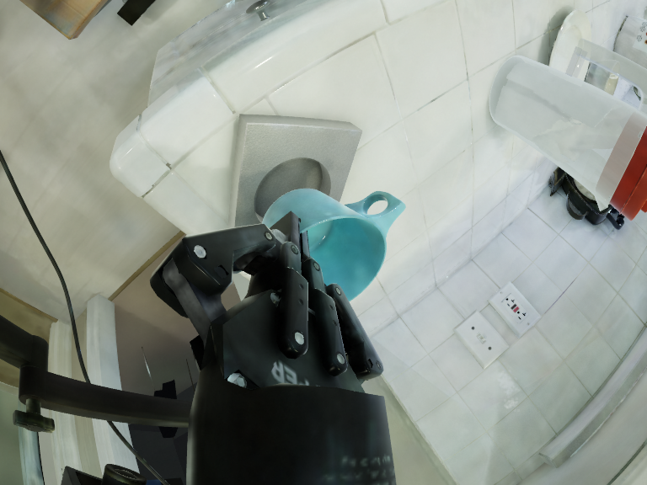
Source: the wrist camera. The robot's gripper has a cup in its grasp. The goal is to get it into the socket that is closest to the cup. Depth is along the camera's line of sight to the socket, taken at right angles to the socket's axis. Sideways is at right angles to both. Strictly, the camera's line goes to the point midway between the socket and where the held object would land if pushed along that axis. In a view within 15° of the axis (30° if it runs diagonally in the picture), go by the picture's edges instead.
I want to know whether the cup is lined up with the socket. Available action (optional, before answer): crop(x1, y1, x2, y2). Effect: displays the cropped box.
crop(190, 130, 370, 310)
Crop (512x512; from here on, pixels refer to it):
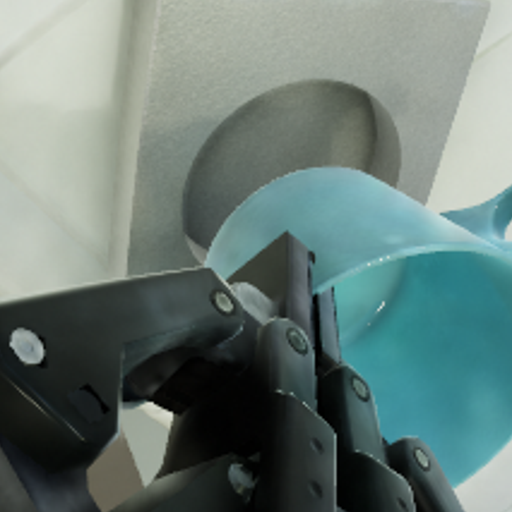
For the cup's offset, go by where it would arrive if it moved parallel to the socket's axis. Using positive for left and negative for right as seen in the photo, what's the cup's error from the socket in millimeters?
+11 mm
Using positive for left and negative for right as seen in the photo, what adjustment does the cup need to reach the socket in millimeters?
-11 mm
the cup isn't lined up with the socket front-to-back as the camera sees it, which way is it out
back, away from the camera
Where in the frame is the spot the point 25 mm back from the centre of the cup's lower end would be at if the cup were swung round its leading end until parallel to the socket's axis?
[342, 316]
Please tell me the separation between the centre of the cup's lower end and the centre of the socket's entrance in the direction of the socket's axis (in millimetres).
24
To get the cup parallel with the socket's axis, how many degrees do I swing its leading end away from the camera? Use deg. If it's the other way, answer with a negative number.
-5
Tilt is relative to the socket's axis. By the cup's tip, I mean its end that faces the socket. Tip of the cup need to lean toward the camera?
Yes
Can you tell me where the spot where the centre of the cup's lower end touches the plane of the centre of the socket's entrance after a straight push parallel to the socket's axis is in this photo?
[277, 220]
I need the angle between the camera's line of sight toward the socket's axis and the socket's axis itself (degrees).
41
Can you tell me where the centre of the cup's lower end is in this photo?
[307, 264]
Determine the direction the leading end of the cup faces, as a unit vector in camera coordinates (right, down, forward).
[-0.43, -0.59, 0.69]
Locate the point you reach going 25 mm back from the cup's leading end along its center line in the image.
[339, 312]
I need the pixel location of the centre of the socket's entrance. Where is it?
[297, 191]
